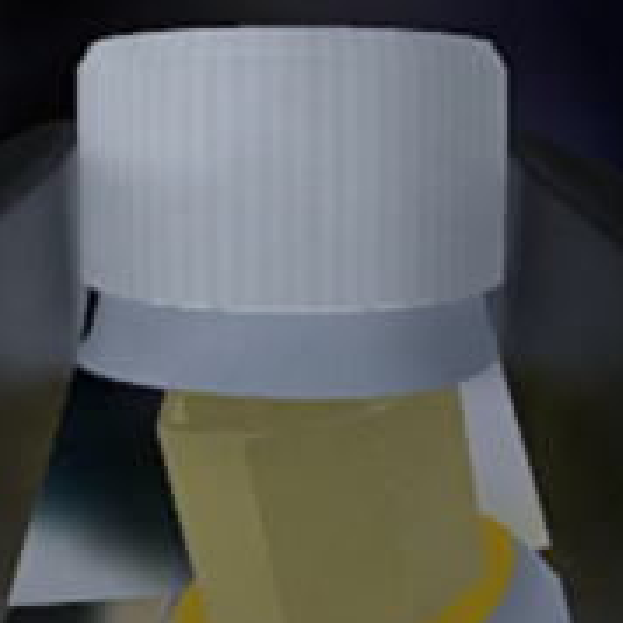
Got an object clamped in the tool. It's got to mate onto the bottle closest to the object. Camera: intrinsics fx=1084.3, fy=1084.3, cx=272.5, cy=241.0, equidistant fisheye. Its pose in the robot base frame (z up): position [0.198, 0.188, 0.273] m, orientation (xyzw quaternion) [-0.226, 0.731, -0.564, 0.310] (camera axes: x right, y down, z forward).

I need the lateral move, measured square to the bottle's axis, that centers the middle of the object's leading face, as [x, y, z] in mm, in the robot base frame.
[8.0, -8.5, 0.0]

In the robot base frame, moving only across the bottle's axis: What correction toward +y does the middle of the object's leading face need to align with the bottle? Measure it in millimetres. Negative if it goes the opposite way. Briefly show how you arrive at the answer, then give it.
Move to the right ≈ 0.5 mm, along [-0.69, -0.72, 0.00]
Move further from the camera ≈ 11.7 mm, along [0.72, -0.69, 0.00]
y: 0.5 × -0.72 + 11.7 × -0.69 = -8.4 mm
Answer: -8.4

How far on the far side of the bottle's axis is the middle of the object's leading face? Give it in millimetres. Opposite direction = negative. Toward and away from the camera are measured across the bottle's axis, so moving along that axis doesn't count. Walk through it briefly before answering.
Leading end at (292, 346), bottle at (304, 378)
Gap along the axis ≈ 6.7 mm
Pushed straight on, it lands at (306, 416)
Its miss has a component of 38.3 px nearer to the camera
Scale that way ≈ 3.29 px/mm
Offset = 38.3 / 3.29 = 11.6 mm
Answer: -11.6

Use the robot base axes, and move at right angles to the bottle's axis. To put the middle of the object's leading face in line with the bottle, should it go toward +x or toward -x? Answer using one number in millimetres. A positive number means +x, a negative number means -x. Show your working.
Move to the right ≈ 0.5 mm, along [-0.69, -0.72, 0.00]
Move further from the camera ≈ 11.7 mm, along [0.72, -0.69, 0.00]
x: 0.5 × -0.69 + 11.7 × 0.72 = 8.1 mm
Answer: 8.1

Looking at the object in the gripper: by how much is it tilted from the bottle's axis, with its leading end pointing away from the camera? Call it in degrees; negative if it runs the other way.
-4

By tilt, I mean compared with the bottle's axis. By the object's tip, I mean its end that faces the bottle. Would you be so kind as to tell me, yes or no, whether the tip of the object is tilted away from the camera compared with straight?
No

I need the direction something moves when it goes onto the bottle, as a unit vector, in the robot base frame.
[0.00, 0.00, -1.00]

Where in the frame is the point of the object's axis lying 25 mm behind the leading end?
(292, 60)

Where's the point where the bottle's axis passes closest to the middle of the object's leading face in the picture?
(291, 314)

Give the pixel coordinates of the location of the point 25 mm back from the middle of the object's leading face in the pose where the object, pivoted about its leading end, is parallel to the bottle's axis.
(234, 66)
